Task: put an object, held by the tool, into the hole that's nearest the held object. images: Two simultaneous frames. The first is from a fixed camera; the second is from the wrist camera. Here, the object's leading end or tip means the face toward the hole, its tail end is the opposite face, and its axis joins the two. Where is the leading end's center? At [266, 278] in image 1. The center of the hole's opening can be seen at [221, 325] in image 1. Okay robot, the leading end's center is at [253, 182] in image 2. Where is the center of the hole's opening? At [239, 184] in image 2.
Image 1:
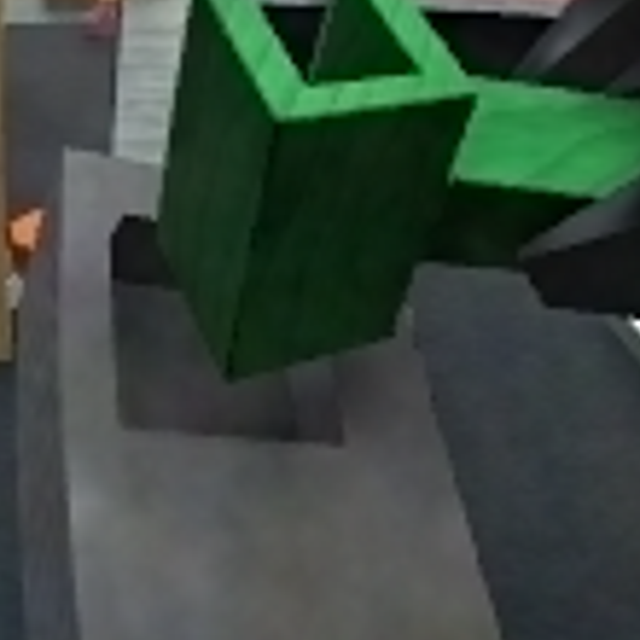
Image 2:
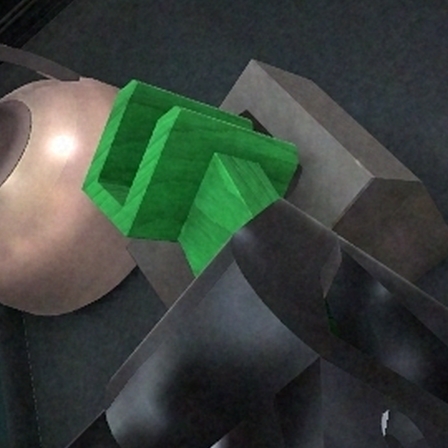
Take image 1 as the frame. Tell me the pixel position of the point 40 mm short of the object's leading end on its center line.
[328, 21]
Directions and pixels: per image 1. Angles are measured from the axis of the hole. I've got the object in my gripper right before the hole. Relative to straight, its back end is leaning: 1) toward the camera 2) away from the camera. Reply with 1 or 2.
1
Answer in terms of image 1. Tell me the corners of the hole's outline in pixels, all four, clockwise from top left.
[109, 211], [306, 243], [347, 446], [119, 428]
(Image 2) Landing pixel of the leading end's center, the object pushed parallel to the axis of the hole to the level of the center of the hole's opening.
[262, 182]
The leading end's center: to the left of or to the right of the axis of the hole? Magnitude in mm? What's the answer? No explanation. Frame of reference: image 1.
Right, 2.7 mm
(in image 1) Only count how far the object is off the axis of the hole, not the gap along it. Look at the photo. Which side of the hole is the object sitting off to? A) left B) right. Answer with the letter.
B
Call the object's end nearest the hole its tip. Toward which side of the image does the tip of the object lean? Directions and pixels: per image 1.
Right
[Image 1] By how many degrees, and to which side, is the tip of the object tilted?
10° to the right
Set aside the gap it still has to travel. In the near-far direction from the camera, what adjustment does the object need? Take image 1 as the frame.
Move it nearer the camera.
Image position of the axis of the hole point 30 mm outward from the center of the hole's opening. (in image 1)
[305, 150]
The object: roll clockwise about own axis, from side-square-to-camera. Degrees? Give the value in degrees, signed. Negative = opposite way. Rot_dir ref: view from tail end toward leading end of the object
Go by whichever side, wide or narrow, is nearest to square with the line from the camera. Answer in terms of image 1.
-32
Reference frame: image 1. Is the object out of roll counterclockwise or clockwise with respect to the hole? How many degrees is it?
Counterclockwise, 16°
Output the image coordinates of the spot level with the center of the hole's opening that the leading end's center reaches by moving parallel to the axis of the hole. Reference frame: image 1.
[256, 298]
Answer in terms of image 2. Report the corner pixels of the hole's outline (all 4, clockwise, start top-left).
[242, 105], [307, 172], [236, 263], [181, 193]
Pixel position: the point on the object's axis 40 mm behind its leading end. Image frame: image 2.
[124, 153]
